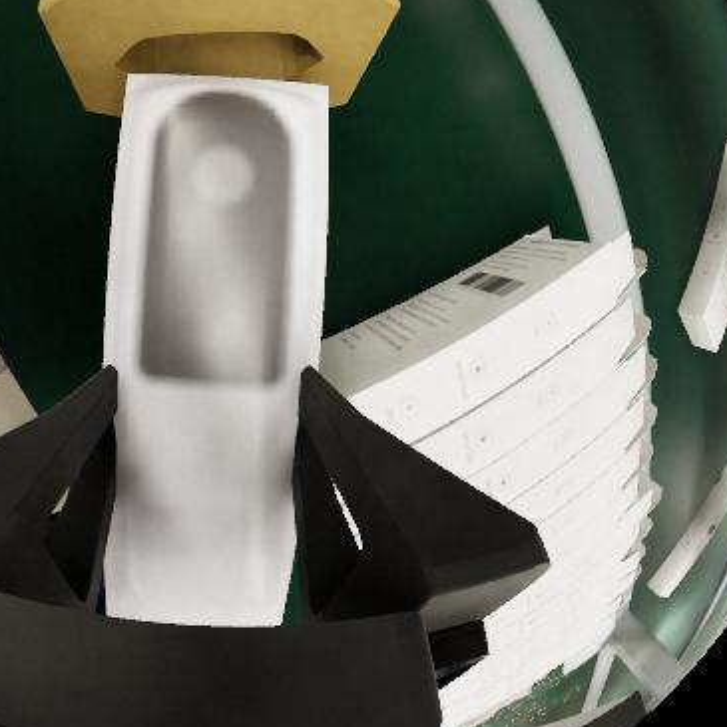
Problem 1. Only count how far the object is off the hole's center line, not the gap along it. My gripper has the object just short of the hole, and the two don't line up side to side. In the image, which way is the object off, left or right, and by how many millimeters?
Right, 1.8 mm
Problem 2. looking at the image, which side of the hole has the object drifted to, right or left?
right
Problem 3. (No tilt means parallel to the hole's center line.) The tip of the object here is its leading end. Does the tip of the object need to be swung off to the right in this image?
No.
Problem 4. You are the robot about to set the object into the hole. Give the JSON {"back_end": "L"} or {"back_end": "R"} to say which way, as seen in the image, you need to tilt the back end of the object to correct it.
{"back_end": "R"}
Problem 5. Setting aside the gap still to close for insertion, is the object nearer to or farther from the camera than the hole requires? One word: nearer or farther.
farther
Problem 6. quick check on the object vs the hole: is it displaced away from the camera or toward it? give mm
away from the camera, 2.9 mm
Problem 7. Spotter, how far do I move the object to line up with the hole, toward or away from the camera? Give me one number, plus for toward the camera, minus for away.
+2.9 mm
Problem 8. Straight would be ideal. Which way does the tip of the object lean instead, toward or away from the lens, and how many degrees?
Toward the lens, 7.9°
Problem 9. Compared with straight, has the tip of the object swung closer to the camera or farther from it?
closer
